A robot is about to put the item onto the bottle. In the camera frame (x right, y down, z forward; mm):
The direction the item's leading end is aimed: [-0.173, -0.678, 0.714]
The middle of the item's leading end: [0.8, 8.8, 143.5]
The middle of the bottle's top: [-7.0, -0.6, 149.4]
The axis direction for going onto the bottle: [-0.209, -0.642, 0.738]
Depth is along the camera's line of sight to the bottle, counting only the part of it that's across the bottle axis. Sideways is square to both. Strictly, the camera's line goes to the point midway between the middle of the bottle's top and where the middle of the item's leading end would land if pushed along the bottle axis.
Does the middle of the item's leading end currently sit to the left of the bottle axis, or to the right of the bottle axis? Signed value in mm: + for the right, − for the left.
+4.7
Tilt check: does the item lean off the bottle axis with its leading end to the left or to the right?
Right
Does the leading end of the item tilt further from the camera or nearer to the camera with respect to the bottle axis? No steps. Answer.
Nearer
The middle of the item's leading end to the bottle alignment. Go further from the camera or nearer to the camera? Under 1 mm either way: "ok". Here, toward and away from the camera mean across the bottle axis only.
Nearer
